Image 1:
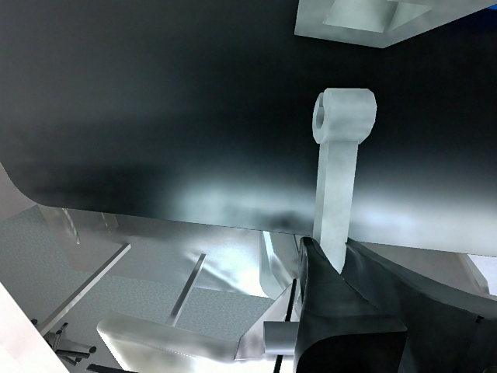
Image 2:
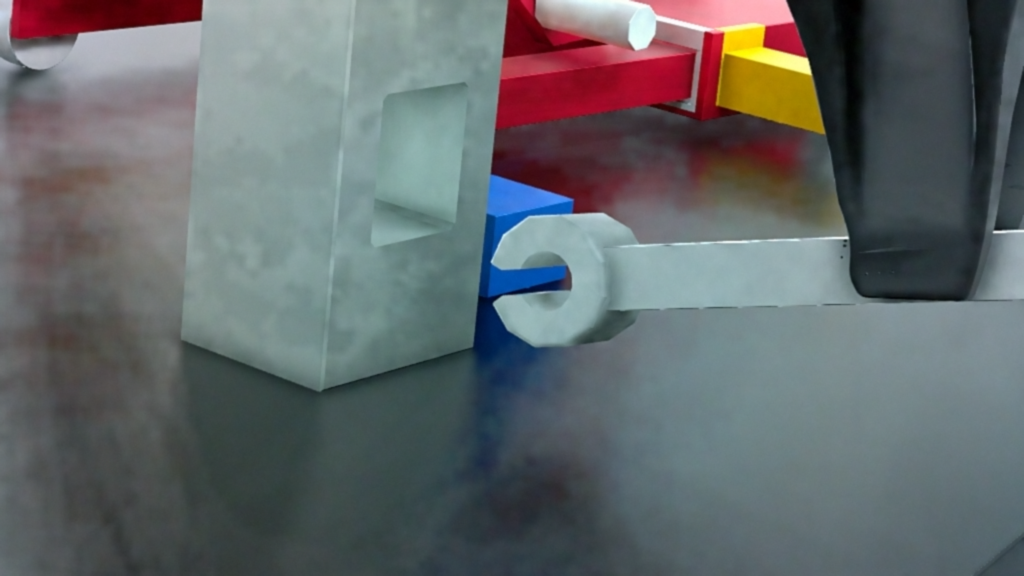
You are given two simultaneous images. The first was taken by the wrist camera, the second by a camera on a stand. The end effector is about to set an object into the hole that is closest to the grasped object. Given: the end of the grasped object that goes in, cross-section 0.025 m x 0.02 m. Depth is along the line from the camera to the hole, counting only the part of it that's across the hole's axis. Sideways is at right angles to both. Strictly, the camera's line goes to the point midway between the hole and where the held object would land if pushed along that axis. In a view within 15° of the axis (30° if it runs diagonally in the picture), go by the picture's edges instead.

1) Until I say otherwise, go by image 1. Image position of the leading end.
x=343, y=90
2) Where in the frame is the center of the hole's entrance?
x=366, y=17
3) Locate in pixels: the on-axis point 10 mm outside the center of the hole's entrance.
x=355, y=51
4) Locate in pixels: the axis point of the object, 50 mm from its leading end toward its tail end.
x=333, y=193
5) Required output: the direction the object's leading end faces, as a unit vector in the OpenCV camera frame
[0.01, -0.98, -0.20]
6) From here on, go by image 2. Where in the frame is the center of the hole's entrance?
x=420, y=163
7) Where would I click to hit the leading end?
x=514, y=281
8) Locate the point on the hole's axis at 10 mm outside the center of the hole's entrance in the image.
x=459, y=175
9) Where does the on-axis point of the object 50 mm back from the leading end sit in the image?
x=750, y=273
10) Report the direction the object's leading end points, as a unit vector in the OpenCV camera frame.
[-0.88, 0.03, 0.48]
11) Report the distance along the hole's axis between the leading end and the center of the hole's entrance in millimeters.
22.5 mm
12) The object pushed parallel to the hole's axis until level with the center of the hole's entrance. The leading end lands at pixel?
x=427, y=252
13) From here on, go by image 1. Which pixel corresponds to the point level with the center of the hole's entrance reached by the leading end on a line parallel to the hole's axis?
x=362, y=32
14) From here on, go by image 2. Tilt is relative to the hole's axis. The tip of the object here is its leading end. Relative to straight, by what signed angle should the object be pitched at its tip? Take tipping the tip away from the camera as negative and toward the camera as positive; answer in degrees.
-5.5°
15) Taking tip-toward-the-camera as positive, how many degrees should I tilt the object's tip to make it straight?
-5.5 degrees
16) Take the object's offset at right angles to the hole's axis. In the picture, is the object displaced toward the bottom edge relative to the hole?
Yes
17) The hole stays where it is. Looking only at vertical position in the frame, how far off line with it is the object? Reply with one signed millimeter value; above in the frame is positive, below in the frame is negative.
-16.4 mm
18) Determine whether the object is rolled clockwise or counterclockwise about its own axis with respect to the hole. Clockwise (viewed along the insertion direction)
clockwise
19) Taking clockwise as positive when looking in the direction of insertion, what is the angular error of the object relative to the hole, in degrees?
8.0°
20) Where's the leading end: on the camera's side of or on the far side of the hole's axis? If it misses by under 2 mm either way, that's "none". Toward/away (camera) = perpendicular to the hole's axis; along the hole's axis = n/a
far side
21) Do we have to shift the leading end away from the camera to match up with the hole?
no
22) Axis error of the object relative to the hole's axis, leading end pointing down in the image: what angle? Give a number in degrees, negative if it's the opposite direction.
17.2
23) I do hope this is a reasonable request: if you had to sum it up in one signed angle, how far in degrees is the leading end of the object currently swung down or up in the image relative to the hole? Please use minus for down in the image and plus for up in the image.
-17.2°
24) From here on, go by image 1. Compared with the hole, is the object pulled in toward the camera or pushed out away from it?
Pushed out
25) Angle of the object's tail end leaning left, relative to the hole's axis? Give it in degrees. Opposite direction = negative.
-13.6
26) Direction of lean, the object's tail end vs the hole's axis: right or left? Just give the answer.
right
